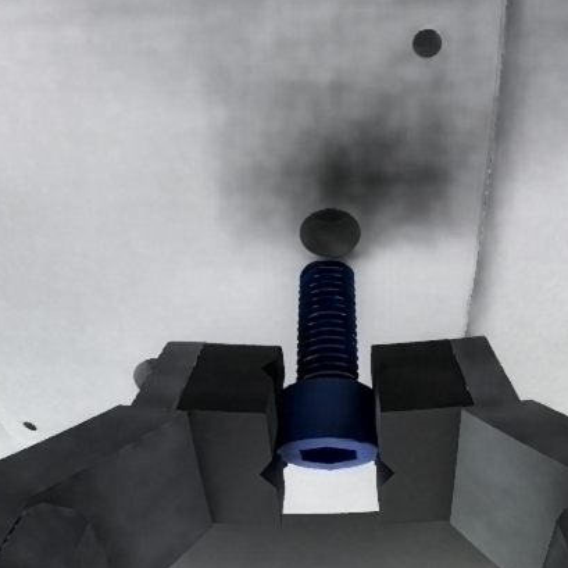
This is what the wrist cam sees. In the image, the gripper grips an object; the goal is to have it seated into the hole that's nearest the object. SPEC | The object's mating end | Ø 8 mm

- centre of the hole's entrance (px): (330, 234)
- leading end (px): (327, 274)
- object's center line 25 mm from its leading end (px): (328, 432)
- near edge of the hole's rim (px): (329, 209)
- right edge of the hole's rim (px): (360, 233)
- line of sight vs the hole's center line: 37°
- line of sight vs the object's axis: 53°
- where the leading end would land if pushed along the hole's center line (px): (326, 258)
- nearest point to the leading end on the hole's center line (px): (330, 249)
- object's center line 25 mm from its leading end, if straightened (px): (330, 413)
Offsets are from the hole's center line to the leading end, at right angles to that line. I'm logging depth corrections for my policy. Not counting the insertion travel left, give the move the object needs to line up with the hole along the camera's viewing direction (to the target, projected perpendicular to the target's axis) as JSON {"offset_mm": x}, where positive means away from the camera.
{"offset_mm": -4.8}
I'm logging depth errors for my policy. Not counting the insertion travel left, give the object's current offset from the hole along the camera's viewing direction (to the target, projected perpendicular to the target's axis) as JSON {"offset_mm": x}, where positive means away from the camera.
{"offset_mm": 4.8}
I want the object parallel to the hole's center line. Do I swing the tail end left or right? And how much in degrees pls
right, 1°
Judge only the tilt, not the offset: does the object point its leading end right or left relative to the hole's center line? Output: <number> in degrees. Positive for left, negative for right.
-1
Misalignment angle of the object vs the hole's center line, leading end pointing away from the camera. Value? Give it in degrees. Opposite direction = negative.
-11
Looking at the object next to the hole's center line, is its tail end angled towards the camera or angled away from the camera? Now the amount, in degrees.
away, 11°
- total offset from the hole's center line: 4.8 mm
